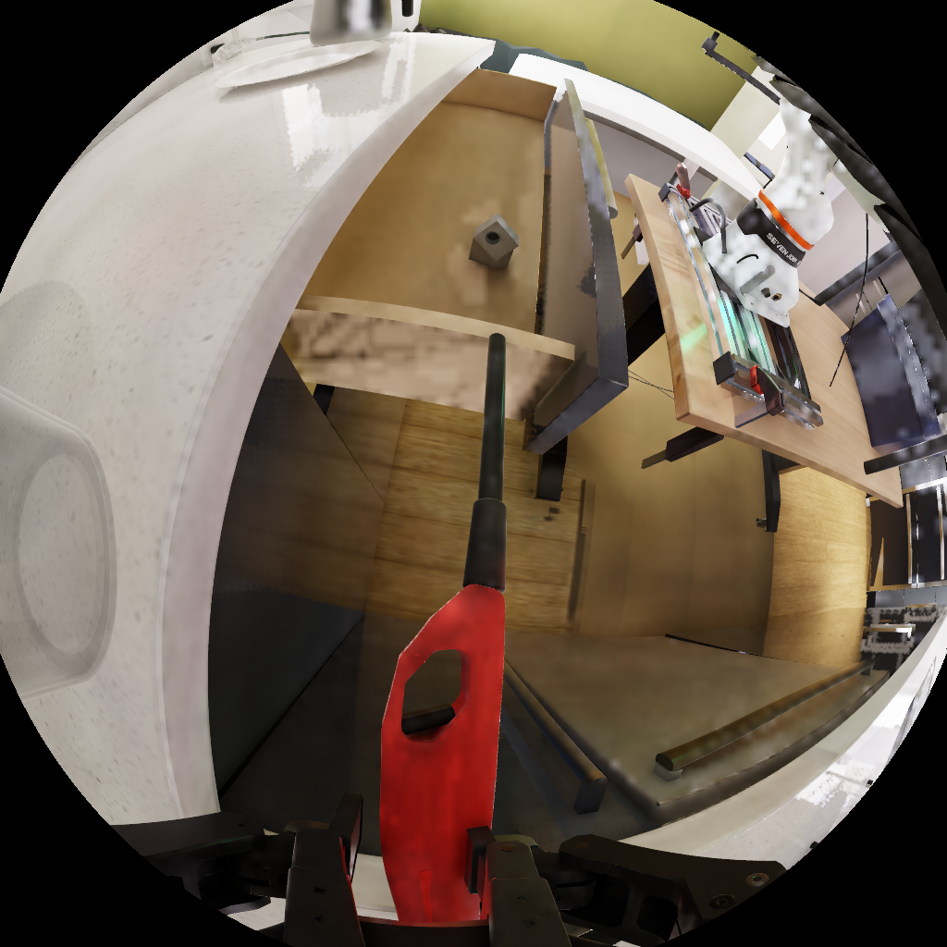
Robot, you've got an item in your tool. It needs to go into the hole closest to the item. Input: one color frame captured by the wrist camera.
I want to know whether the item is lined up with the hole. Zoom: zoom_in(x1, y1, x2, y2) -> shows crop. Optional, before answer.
zoom_in(400, 210, 600, 410)
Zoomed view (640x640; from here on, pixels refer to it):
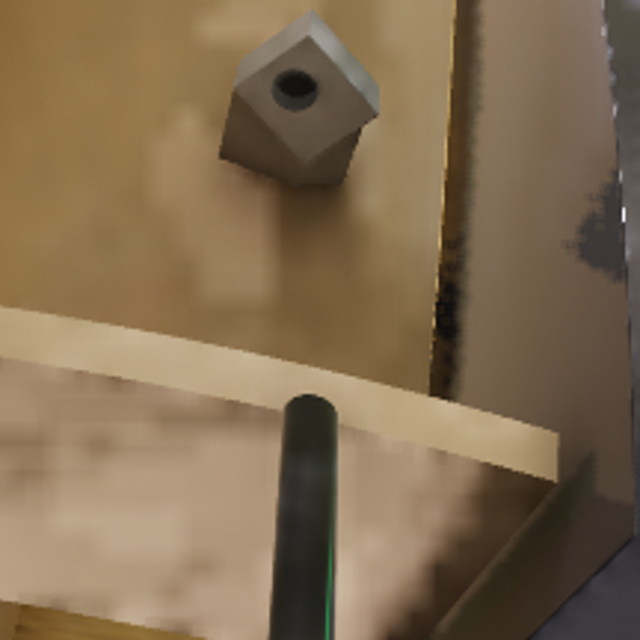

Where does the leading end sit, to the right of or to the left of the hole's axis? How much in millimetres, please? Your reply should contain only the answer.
10 mm right

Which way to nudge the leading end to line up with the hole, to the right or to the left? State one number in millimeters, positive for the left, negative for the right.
10
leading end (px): (310, 414)
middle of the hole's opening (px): (294, 90)
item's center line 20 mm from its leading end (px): (306, 486)

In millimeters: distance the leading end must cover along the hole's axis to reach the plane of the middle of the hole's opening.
Unclear from this far: probably 149 to 185 mm. A closer look would settle it.
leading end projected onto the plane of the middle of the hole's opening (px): (328, 99)
